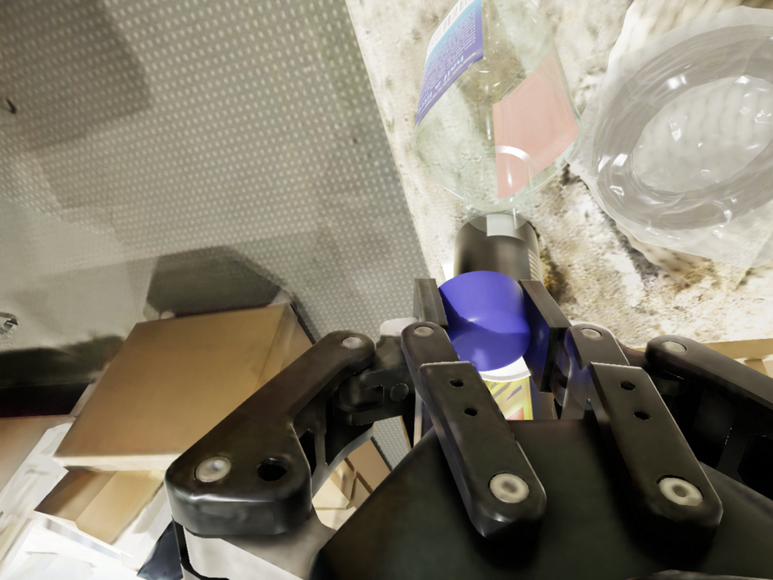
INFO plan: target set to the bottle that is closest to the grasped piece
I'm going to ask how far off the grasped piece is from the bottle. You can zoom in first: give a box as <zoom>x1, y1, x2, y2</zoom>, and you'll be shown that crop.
<zoom>360, 160, 650, 450</zoom>
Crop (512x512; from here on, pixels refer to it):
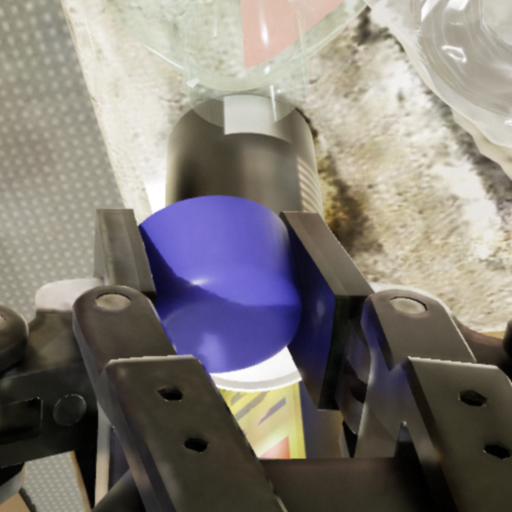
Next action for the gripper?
Swing the grasped piece's tail end 6 deg left and 3 deg towards the camera, pivoting on its leading end. Shift the grasped piece 8.8 mm right and 14.9 mm towards the camera. Then slide it straight on.
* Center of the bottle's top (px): (245, 81)
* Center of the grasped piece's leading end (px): (206, 250)
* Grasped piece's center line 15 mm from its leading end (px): (216, 313)
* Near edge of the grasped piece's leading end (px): (203, 194)
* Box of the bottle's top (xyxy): [182, 27, 310, 129]
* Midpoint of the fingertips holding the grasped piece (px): (201, 254)
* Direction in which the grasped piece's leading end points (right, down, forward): [0.00, -0.74, 0.67]
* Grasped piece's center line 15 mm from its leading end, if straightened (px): (206, 311)
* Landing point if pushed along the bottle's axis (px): (205, 139)
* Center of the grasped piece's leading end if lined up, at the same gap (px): (252, 192)
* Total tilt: 7 deg
